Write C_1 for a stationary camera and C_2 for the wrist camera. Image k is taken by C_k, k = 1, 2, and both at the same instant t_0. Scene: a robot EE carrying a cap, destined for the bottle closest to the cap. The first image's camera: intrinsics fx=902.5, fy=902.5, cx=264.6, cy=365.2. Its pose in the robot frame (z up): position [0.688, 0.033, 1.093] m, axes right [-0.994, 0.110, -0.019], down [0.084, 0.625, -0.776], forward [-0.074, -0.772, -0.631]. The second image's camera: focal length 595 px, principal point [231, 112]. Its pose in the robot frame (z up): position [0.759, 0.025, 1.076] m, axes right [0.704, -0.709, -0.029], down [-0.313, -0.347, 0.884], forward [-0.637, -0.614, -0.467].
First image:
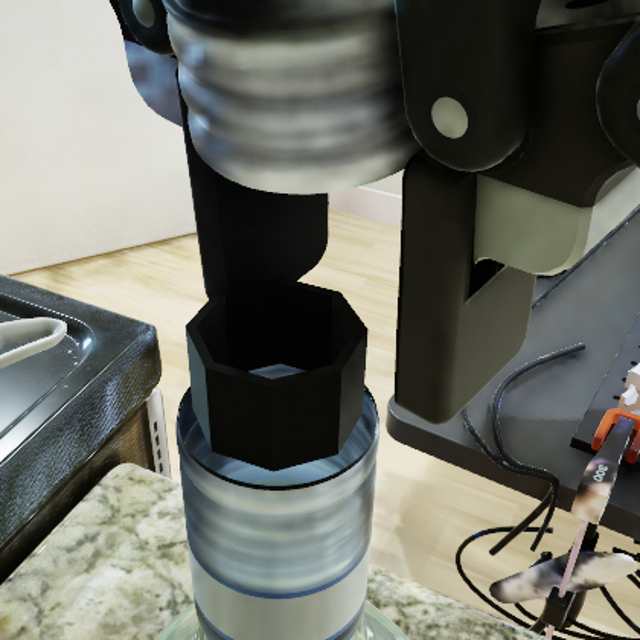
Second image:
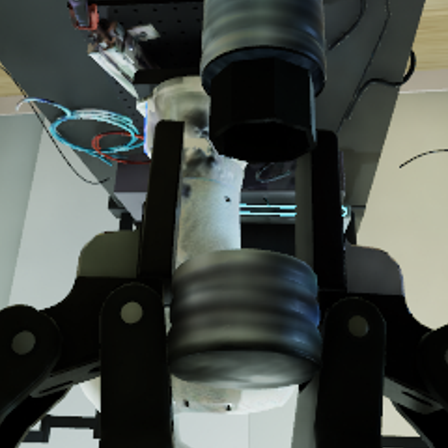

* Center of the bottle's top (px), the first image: [276, 327]
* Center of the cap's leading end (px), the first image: [319, 119]
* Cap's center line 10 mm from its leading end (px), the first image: [311, 36]
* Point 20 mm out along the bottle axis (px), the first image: [275, 193]
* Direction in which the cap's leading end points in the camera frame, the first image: [0.13, 0.69, 0.72]
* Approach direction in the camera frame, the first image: [0.02, 0.78, 0.63]
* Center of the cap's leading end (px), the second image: [244, 278]
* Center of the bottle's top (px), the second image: [262, 142]
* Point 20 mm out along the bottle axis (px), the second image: [262, 231]
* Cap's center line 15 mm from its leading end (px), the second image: [243, 354]
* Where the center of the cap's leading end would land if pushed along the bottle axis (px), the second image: [246, 150]
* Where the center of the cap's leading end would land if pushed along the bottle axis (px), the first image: [315, 322]

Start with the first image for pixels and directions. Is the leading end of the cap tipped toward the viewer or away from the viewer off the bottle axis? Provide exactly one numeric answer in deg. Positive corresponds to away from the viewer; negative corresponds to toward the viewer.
+7

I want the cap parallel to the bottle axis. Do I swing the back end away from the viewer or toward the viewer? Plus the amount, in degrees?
Away, 7°

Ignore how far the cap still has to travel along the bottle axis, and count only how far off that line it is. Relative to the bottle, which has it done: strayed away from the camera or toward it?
away

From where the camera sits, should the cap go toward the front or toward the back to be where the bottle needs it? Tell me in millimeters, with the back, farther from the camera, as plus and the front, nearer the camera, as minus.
-1 mm

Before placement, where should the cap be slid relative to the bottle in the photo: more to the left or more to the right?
It should be slid more to the left.

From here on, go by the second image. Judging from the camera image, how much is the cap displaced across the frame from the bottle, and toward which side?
4 mm toward the left

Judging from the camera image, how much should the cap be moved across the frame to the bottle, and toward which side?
4 mm toward the right
